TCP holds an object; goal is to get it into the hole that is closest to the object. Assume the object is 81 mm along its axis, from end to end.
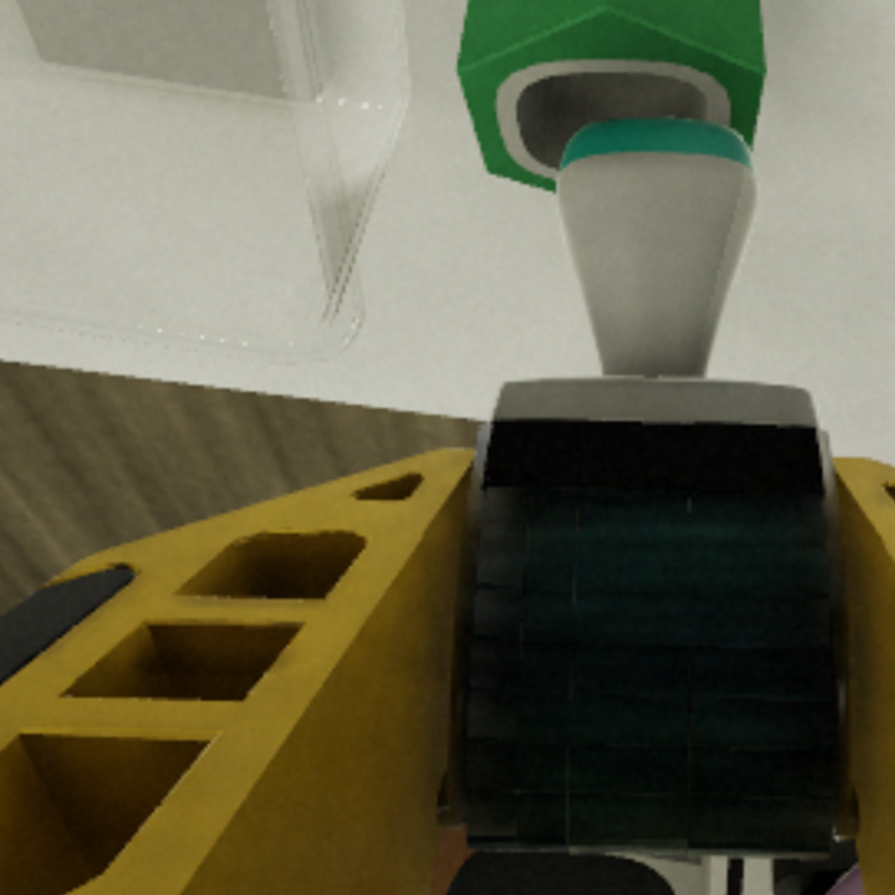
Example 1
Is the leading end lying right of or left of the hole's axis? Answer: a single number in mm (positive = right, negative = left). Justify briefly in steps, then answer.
Leading end at [657, 150], hole at [614, 128]
Gap along the axis ≈ 5.2 mm
Pushed straight in, it lands at [657, 121]
Its miss has a component of 43.4 px right
Scale that way ≈ 6.73 px/mm
Offset = 43.4 / 6.73 = 6.4 mm
=> 6.4
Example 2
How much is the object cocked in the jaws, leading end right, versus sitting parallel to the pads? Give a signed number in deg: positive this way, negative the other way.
0
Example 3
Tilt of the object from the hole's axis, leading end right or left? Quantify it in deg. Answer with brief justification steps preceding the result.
Leading end at [657, 150]
50 mm back along its center line: [652, 510]
If it were straight, that would be at [656, 511]
The difference has a component of 4.6 px left
At about 8.91 px/mm, that's 4.6 / 8.91 = 0.5 mm
Its rear end leans asin(0.5 / 50) = 1° that way, so its leading end points right
=> Right, 1 deg
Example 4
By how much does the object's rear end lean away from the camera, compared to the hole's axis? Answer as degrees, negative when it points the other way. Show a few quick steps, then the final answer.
Leading end at [657, 150]
50 mm back along its center line: [652, 510]
If it were straight, that would be at [656, 511]
The difference has a component of 1.2 px closer to the camera
At about 1.92 px/mm, that's 1.2 / 1.92 = 0.6 mm
Its rear end leans asin(0.6 / 50) = 1° that way, so its leading end points farther from the camera
=> -1
